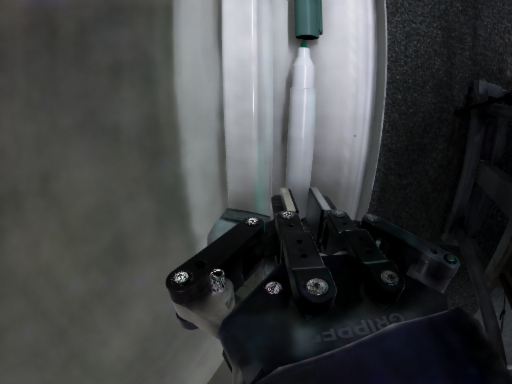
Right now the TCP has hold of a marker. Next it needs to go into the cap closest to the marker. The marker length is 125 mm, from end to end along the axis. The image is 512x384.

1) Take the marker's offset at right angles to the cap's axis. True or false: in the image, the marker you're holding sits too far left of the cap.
True
